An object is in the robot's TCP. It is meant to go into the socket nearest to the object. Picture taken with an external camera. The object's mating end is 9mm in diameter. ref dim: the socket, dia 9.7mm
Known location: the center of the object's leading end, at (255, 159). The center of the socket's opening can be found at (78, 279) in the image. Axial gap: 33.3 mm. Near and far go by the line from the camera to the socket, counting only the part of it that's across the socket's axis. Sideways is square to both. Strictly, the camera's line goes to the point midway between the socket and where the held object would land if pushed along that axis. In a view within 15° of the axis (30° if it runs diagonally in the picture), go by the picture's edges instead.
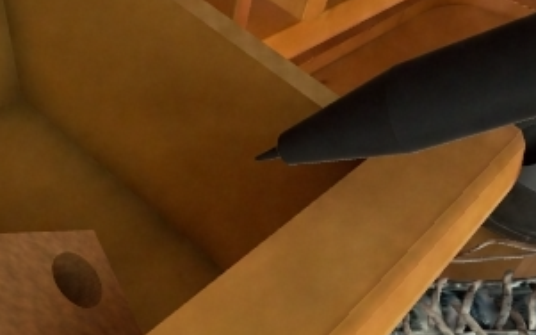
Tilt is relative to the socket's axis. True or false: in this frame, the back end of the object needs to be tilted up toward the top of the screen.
True

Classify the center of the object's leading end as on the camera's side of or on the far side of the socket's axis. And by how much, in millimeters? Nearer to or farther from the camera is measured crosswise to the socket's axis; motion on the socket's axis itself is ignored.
far side, 3.4 mm

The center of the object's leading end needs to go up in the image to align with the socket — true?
no

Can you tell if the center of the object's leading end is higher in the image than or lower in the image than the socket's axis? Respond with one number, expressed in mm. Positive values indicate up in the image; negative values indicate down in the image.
+1.1

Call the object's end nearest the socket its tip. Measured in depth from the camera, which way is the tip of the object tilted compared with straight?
Away from the camera

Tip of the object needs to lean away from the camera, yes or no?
No

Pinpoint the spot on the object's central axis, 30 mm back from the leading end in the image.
(506, 71)

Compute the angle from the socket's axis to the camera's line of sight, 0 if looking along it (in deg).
50.2°

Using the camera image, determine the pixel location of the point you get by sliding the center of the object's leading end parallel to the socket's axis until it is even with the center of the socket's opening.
(85, 266)

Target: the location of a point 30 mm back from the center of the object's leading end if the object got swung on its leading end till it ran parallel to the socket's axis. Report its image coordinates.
(493, 9)
